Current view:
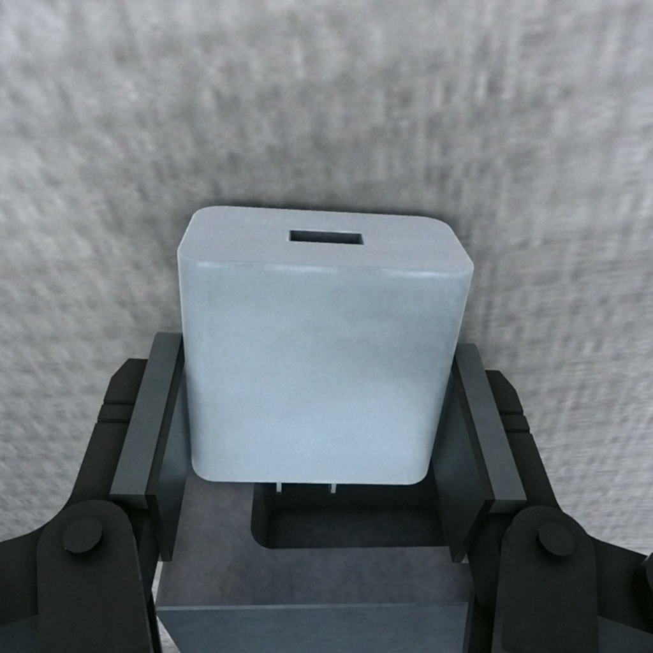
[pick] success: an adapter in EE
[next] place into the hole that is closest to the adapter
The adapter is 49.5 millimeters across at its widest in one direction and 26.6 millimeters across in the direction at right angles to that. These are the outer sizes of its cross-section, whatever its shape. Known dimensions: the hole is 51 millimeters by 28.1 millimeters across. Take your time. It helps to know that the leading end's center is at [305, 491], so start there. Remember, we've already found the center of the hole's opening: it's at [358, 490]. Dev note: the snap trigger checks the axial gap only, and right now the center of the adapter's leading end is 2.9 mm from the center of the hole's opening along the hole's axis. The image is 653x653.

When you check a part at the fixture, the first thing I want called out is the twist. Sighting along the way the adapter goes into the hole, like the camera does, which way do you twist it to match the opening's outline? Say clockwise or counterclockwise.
clockwise
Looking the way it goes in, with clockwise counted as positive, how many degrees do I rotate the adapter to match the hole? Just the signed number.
+2
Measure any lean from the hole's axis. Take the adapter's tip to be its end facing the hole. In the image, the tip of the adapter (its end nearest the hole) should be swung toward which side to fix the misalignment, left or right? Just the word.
right
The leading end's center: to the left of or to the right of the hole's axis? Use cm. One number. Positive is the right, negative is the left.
-1.27
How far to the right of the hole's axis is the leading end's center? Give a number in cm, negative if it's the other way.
-1.27
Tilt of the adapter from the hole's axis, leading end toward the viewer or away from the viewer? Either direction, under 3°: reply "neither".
Toward
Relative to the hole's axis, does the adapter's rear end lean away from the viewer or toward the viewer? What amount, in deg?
Away, 14°
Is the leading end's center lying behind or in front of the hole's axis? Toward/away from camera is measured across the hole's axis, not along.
In front
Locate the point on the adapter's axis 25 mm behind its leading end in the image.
[311, 409]
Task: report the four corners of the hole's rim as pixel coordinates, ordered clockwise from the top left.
[257, 443], [452, 440], [473, 545], [248, 549]
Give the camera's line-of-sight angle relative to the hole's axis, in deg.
29°
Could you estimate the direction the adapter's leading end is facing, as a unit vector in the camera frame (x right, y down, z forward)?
[-0.07, 0.85, 0.52]
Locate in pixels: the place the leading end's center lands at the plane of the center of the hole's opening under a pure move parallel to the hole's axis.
[305, 497]
